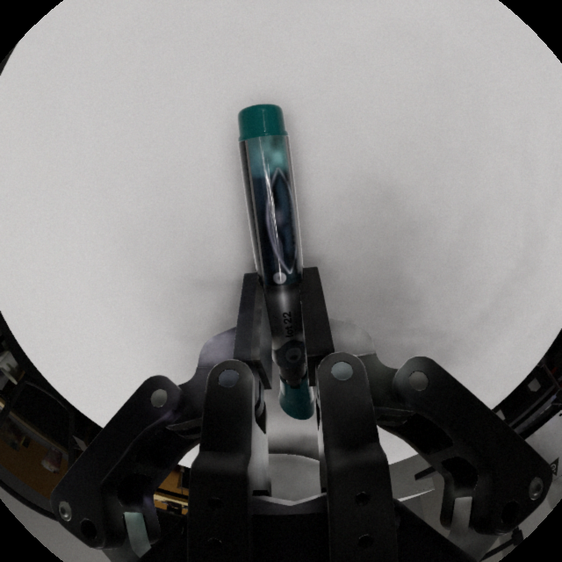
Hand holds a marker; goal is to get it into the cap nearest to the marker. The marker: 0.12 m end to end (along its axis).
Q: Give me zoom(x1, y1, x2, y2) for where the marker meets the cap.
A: zoom(230, 330, 340, 440)
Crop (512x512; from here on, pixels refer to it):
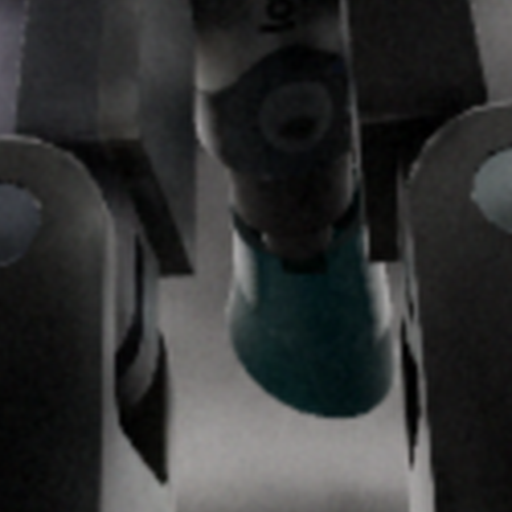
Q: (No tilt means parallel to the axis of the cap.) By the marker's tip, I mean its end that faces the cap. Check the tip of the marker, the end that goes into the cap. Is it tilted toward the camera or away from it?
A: Toward the camera
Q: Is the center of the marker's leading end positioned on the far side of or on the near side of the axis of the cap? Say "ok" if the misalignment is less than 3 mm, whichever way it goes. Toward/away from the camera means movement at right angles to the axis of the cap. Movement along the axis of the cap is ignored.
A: Near side
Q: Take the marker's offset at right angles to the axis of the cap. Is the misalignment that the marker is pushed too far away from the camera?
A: No
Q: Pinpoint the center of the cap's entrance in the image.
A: (300,202)
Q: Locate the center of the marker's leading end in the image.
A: (309,266)
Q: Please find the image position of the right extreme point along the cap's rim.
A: (359,192)
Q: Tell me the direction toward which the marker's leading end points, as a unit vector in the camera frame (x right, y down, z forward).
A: [0.11, 0.88, 0.46]
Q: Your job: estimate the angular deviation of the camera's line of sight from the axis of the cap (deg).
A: 38 deg
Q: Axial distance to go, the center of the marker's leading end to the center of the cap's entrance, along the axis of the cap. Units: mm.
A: 0.8 mm
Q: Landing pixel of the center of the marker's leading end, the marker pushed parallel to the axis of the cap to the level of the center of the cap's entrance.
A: (310,270)
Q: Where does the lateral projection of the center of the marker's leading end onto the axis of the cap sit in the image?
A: (300,198)
